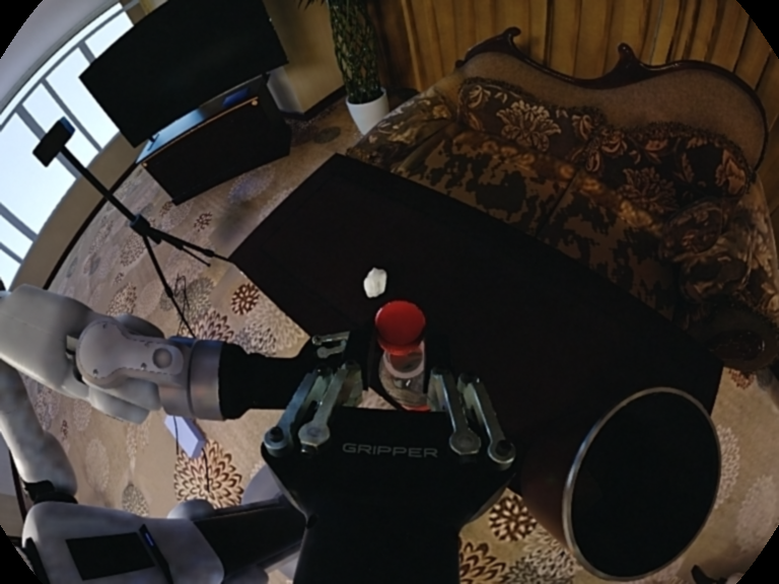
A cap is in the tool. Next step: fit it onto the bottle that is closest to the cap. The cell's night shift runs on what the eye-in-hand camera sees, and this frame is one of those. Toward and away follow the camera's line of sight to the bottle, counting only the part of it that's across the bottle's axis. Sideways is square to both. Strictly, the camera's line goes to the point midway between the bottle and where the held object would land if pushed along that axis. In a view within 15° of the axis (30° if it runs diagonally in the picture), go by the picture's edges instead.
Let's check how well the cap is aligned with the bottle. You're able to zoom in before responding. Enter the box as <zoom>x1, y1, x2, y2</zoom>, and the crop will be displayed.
<zoom>360, 280, 470, 390</zoom>
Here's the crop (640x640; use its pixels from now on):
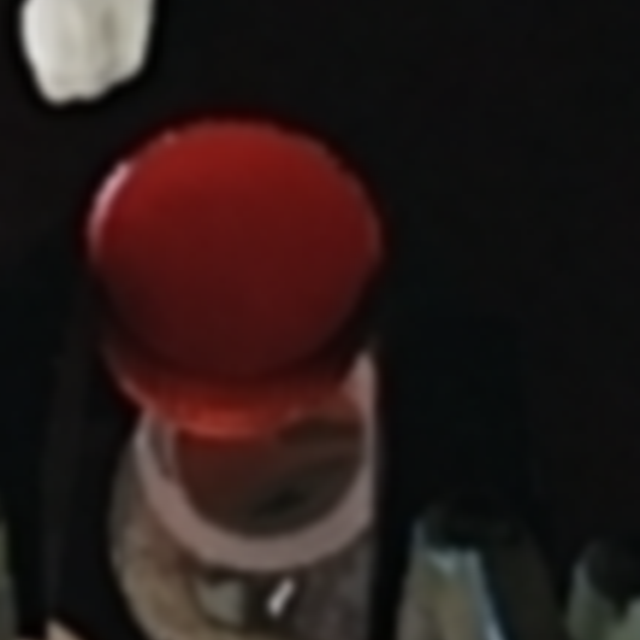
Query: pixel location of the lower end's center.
(232, 303)
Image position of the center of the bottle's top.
(265, 440)
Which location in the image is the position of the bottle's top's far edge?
(208, 333)
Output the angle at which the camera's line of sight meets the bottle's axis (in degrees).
18
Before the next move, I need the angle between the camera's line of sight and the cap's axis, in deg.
19
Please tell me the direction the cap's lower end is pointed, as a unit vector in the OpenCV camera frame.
[0.02, 0.45, 0.89]
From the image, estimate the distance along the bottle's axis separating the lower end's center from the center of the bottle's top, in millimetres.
31.0
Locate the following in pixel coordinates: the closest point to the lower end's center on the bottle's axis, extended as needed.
(222, 366)
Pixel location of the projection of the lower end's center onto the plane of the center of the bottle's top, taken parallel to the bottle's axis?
(273, 385)
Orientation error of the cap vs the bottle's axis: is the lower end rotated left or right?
Left
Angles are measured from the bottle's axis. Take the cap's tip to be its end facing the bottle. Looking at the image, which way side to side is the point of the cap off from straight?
Left
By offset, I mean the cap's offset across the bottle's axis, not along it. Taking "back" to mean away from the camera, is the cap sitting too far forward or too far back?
too far back
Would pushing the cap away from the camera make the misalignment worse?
Yes
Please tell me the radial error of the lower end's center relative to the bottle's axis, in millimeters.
7.3
